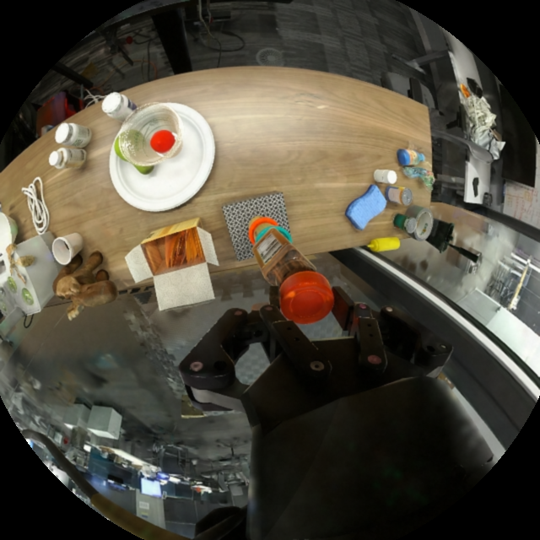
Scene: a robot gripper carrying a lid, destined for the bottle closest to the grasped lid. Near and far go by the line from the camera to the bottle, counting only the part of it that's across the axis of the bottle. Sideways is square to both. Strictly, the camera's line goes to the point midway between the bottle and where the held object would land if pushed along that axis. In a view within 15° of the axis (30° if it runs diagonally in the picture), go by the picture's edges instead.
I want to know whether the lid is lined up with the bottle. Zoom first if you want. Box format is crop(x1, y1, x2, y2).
crop(270, 240, 370, 340)
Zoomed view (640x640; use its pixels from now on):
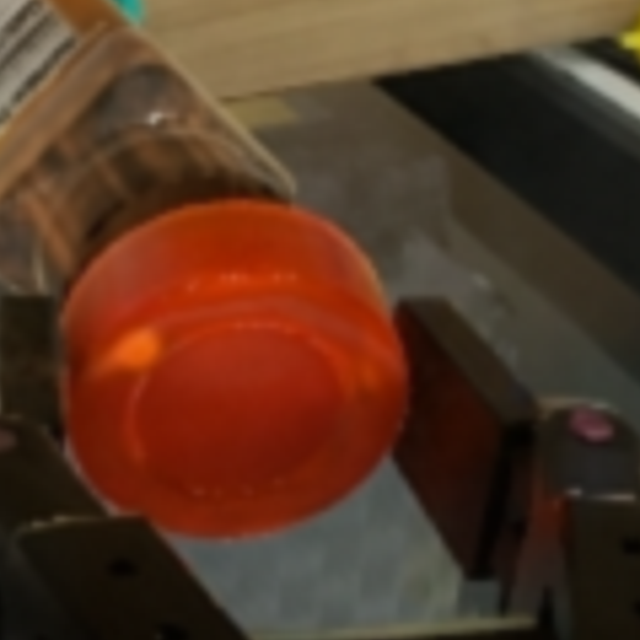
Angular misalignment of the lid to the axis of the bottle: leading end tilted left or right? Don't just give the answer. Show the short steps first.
Leading end at (223,344)
10 mm back along its center line: (234,391)
If it were straight, that would be at (252,384)
The difference has a component of 18.4 px left
At about 7.94 px/mm, that's 18.4 / 7.94 = 2.3 mm
Its back end leans asin(2.3 / 10) = 13° that way, so its leading end points right
Answer: Right
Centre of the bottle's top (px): (187,288)
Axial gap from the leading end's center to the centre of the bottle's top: 14.3 mm
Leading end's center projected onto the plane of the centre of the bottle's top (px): (186,291)
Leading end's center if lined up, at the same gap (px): (225,340)
